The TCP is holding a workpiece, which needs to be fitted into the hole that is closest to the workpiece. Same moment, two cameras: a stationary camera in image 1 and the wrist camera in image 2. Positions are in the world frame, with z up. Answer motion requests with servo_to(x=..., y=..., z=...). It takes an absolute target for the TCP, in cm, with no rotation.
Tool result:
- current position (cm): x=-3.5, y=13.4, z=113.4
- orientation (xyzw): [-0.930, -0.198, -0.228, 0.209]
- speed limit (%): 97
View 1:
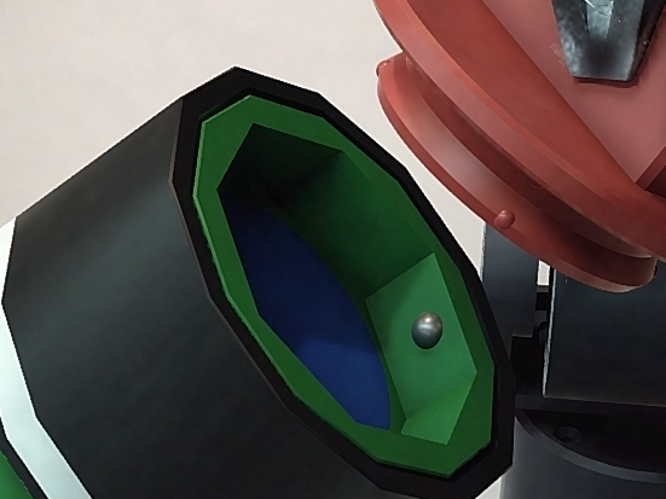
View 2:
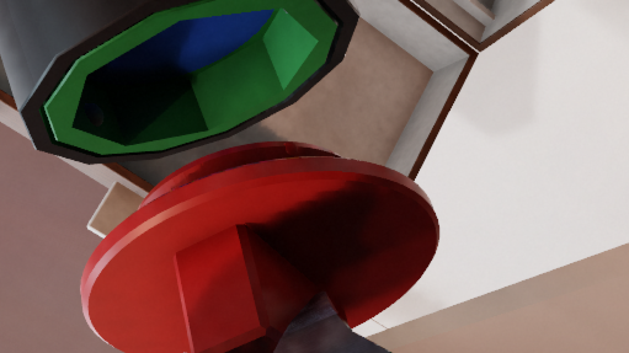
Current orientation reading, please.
[-0.930, -0.198, -0.228, 0.209]
